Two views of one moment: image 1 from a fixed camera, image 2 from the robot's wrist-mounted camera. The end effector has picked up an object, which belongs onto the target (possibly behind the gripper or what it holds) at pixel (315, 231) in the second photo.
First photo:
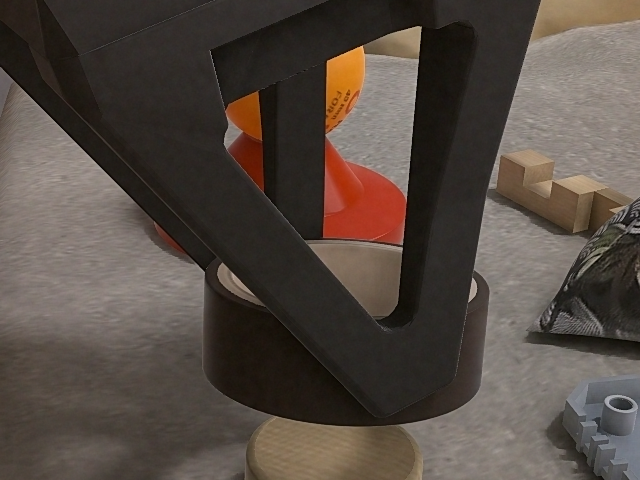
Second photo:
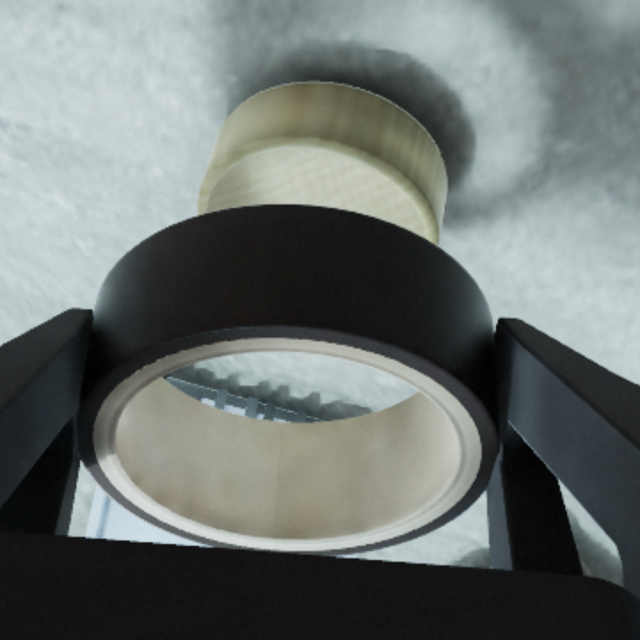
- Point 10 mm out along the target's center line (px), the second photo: [301, 288]
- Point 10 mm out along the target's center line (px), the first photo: [338, 403]
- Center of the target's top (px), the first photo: [335, 450]
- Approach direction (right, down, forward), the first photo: [-0.05, 0.91, 0.42]
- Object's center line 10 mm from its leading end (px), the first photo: [344, 315]

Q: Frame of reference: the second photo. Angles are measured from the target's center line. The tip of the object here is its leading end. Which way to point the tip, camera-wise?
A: Away from the camera.

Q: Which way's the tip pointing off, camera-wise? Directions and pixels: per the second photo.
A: Toward the camera.
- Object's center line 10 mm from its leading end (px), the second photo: [289, 401]
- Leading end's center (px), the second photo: [293, 332]
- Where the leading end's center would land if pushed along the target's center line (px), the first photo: [335, 449]
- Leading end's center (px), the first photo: [341, 368]
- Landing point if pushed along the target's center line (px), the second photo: [316, 233]
